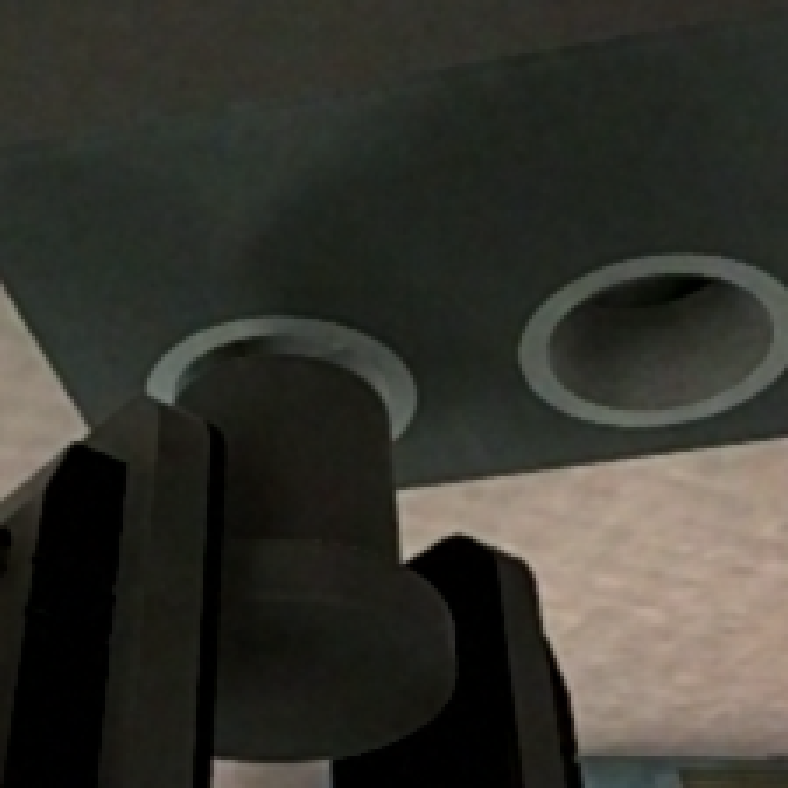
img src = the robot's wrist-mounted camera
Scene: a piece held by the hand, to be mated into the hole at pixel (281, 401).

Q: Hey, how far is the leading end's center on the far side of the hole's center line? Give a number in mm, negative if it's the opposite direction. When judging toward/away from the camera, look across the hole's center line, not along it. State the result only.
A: -16

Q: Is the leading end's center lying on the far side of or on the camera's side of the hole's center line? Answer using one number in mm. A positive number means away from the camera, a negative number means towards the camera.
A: -16

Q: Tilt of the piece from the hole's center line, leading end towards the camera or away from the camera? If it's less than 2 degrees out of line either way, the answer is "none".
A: none
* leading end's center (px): [279, 413]
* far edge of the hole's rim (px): [280, 461]
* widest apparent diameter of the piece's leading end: 221 px
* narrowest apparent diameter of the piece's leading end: 128 px
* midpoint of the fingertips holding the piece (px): [281, 588]
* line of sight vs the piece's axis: 55 degrees
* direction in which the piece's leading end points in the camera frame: [-0.01, -0.69, 0.72]
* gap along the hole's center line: 12 mm
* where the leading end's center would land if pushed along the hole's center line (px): [281, 311]
